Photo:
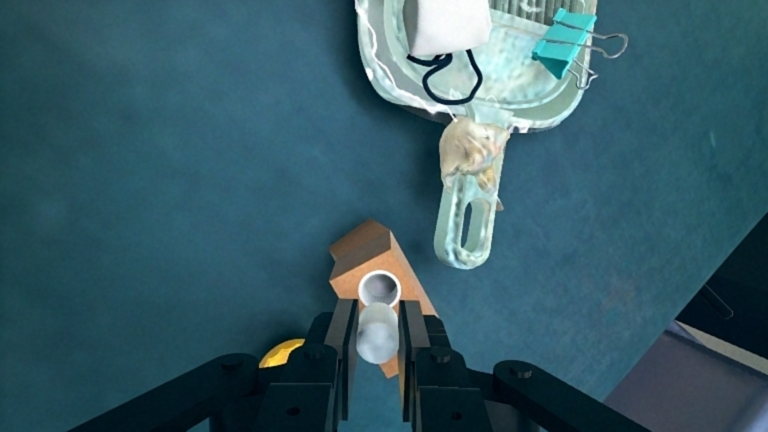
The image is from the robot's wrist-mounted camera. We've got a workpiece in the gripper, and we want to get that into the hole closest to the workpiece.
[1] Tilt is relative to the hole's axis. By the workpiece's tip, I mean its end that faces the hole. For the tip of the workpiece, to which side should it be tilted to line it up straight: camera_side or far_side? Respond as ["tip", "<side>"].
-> ["tip", "camera_side"]
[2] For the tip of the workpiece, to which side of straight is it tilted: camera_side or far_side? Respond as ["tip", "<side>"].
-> ["tip", "far_side"]
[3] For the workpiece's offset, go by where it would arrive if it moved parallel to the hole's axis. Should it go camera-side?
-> Yes.
